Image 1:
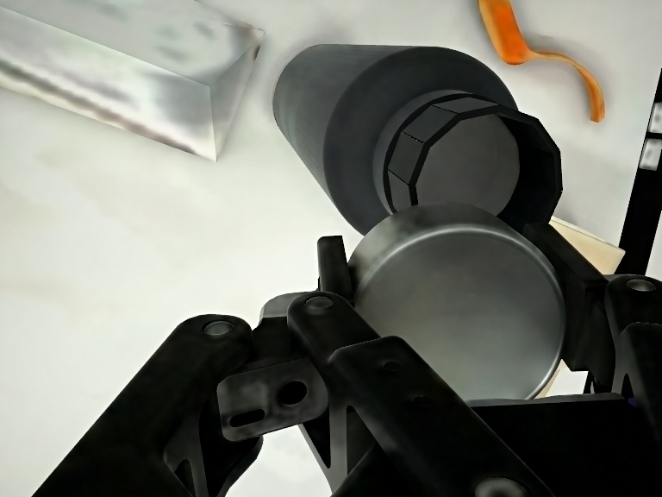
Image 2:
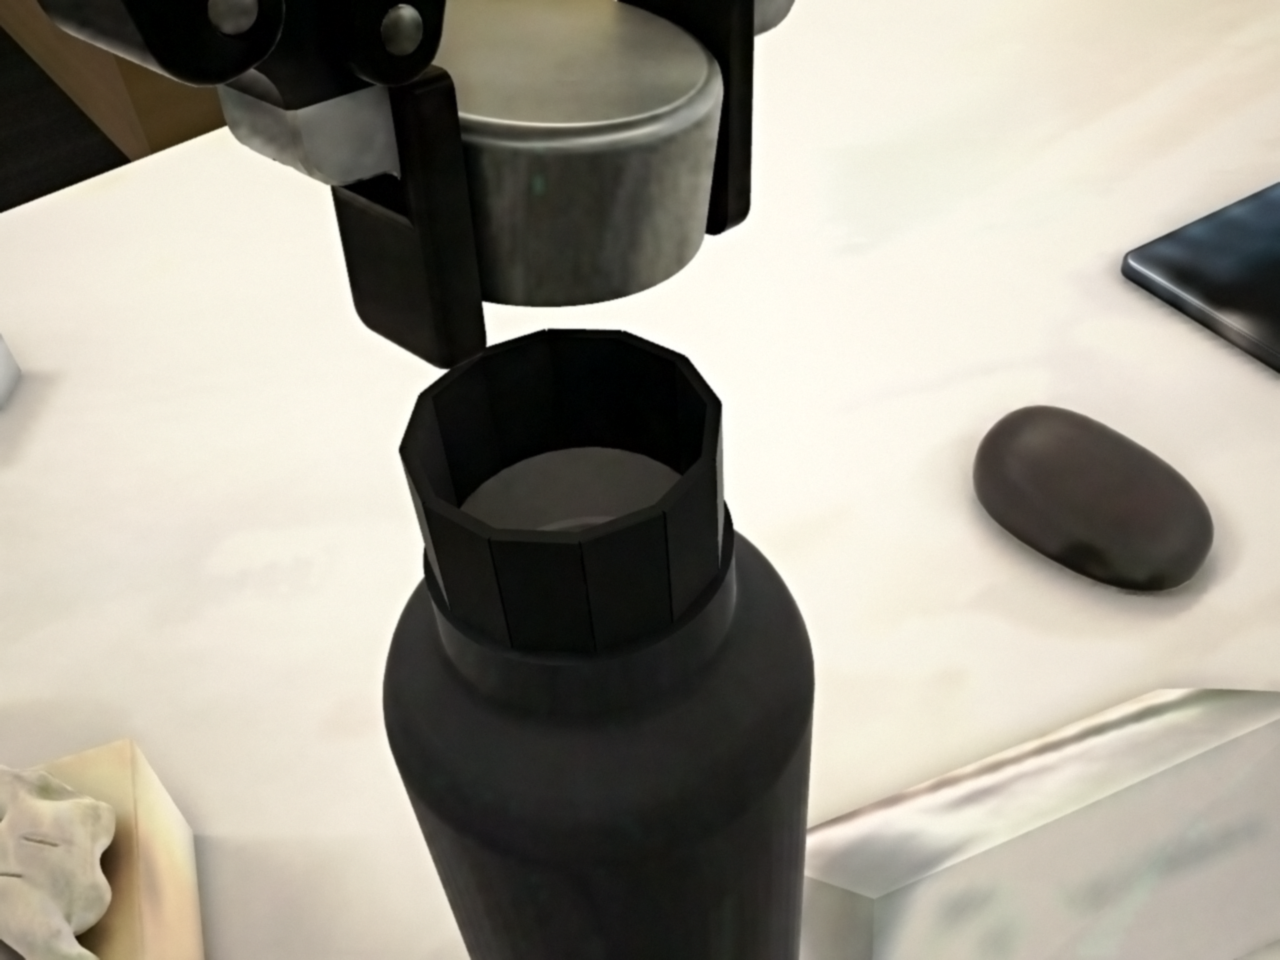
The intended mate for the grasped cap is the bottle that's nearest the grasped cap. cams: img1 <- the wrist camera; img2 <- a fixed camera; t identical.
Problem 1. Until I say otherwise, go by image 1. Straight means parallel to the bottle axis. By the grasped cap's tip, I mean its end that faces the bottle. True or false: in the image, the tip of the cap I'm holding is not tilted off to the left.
True
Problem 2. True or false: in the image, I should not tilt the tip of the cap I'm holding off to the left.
False
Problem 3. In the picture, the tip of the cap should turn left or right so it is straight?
left
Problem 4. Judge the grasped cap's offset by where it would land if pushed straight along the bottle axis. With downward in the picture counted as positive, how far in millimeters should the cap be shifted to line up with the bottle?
-24.5 mm
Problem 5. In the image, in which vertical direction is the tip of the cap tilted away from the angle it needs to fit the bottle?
Down
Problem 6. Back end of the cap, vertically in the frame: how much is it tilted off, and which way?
3°, up
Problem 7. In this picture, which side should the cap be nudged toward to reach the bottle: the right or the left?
It should be nudged toward the right.
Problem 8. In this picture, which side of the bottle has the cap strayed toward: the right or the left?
It has strayed toward the left.
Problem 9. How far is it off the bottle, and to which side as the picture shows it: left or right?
17.6 mm to the left
